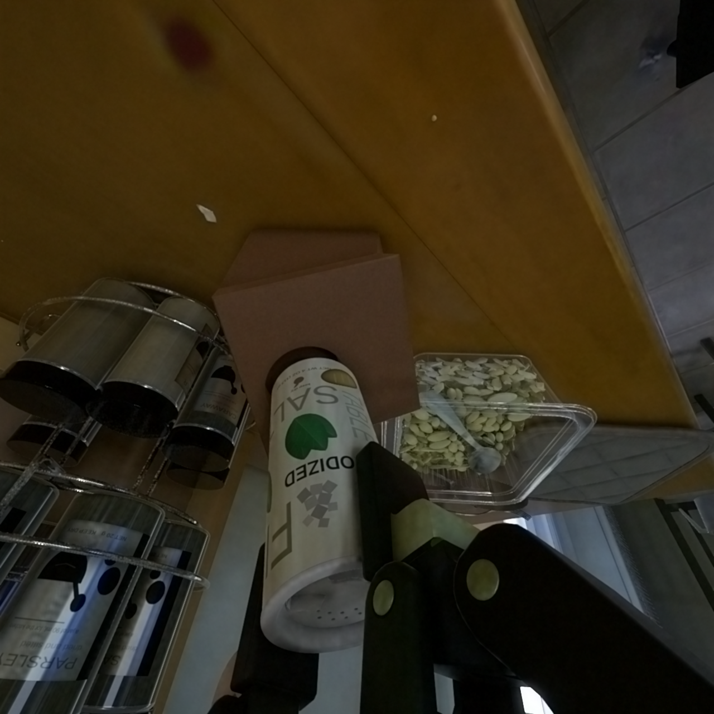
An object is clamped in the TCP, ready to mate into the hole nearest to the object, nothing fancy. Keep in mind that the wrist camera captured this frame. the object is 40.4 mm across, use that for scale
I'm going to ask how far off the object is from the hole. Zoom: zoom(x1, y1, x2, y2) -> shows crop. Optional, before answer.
zoom(180, 300, 560, 680)
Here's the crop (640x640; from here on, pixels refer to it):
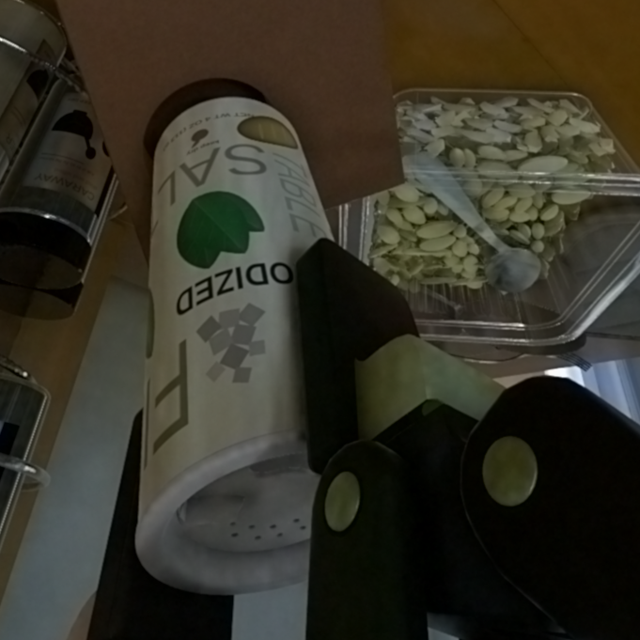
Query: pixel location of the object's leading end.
(228, 156)
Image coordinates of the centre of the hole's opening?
(215, 145)
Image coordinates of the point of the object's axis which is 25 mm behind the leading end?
(237, 215)
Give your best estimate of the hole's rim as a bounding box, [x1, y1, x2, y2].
[142, 77, 283, 208]
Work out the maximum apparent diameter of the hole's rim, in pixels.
143
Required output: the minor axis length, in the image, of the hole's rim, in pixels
128
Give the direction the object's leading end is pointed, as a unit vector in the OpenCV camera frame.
[-0.19, -0.47, 0.86]
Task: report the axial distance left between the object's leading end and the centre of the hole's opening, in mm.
8.4
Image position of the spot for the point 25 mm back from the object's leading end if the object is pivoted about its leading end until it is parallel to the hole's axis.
(246, 198)
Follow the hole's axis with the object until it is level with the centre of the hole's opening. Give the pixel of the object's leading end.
(223, 145)
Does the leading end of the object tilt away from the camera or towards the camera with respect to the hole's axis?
Towards
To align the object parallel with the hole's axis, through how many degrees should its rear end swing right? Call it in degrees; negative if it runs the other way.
8.6
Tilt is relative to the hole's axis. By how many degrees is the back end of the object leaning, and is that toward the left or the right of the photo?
8.6°, toward the left.
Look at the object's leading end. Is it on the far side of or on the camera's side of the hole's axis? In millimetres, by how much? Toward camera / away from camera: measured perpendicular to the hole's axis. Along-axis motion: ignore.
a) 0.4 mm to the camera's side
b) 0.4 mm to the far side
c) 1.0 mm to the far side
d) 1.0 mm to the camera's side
c
